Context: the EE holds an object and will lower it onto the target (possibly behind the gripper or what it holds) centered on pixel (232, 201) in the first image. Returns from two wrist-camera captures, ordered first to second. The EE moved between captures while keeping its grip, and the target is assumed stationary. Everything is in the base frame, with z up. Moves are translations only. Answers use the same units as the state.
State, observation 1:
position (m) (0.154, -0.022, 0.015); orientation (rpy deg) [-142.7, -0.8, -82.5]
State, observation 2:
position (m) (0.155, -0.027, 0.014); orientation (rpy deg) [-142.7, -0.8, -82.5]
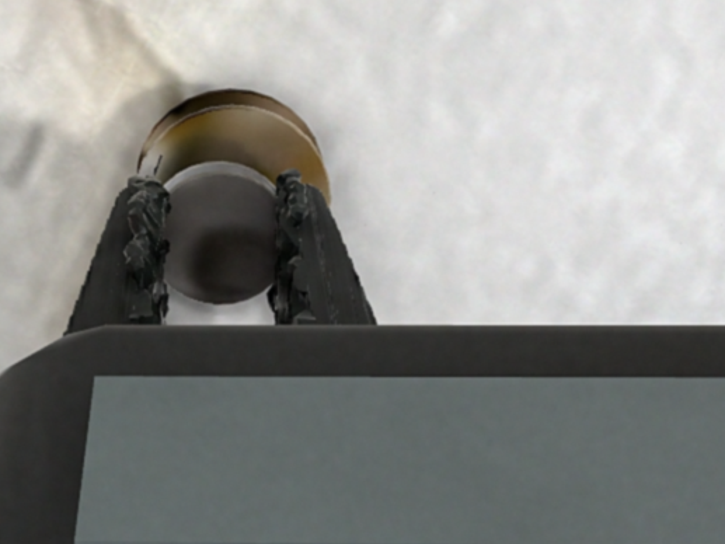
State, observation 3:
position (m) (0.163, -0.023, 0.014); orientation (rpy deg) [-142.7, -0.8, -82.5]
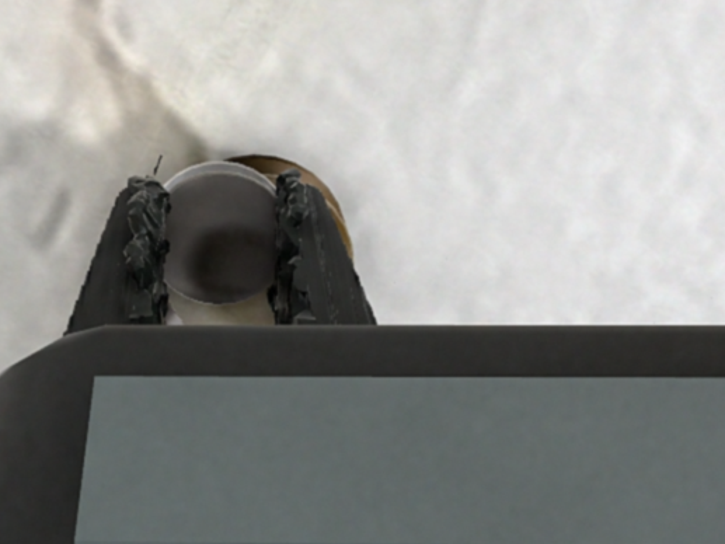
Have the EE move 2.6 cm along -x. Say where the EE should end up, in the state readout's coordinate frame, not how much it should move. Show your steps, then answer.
Now at (0.163, -0.023, 0.014)
Move by (-0.026, 0.000, 0.000)
x: 0.163 - 0.026 = 0.137
y: -0.023 + 0.000 = -0.023
z: 0.014 + 0.000 = 0.014
=> (0.137, -0.023, 0.014)
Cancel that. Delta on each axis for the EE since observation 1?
(0.009, -0.001, -0.001)
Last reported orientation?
[-142.7, -0.8, -82.5]
